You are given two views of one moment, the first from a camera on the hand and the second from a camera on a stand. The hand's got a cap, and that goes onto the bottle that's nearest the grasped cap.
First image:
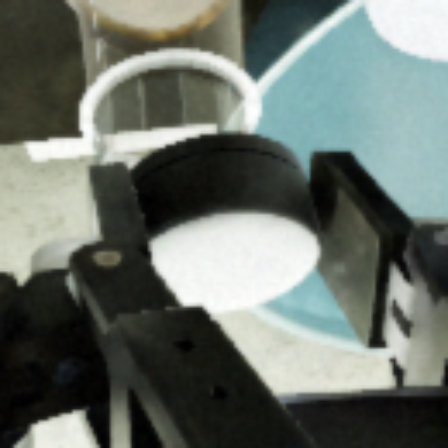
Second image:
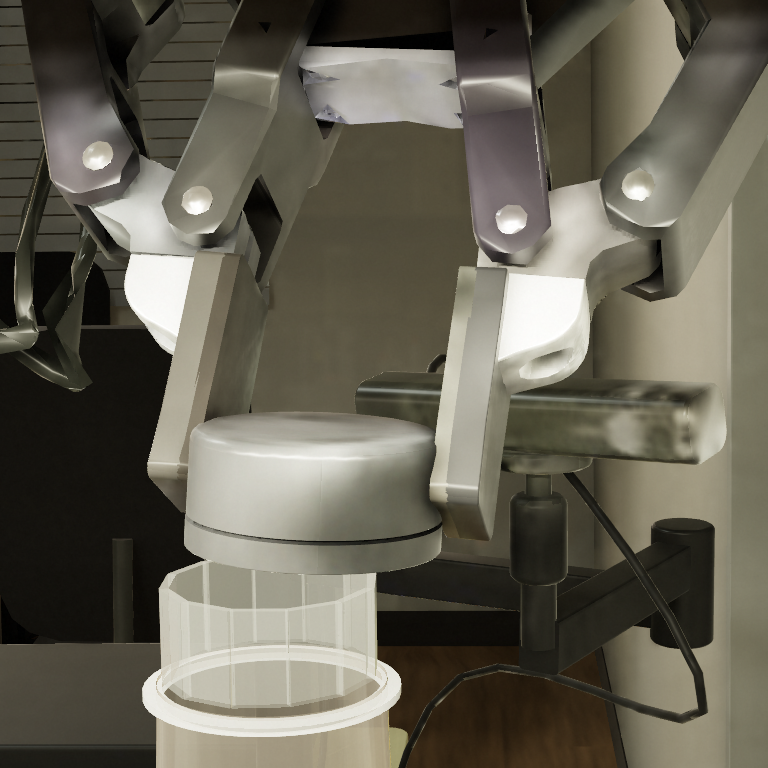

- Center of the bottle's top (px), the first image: (173, 177)
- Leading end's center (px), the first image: (208, 192)
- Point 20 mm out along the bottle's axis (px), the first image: (180, 259)
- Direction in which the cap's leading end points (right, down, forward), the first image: [-0.05, -0.79, 0.61]
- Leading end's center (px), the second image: (312, 547)
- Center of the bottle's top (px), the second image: (268, 580)
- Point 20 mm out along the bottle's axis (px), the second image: (265, 449)
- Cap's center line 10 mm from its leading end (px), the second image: (316, 482)
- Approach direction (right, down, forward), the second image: [0.02, 0.99, 0.15]
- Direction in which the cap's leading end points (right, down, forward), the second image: [-0.06, 0.99, 0.13]
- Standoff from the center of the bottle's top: 4.9 mm
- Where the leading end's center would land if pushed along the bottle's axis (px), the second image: (313, 579)
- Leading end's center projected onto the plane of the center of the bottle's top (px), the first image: (206, 173)

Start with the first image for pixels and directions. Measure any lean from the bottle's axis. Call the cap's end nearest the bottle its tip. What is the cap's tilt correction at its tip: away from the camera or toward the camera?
The tip needs 2° toward the camera.

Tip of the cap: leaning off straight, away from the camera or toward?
Away

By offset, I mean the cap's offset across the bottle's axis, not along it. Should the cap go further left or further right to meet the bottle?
left

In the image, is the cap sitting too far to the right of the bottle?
Yes

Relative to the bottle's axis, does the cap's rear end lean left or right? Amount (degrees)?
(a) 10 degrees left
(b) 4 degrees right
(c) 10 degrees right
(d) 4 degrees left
b

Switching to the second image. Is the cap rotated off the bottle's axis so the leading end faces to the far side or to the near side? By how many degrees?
1 degree to the near side
